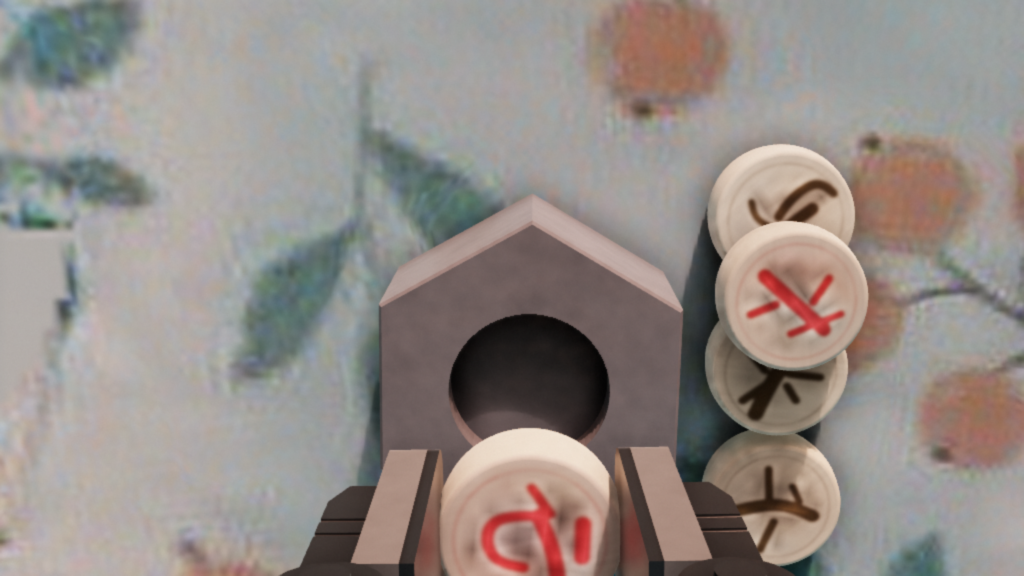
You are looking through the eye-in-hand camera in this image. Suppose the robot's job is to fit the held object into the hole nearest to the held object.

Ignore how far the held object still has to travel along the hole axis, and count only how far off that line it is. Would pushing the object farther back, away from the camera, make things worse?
Yes
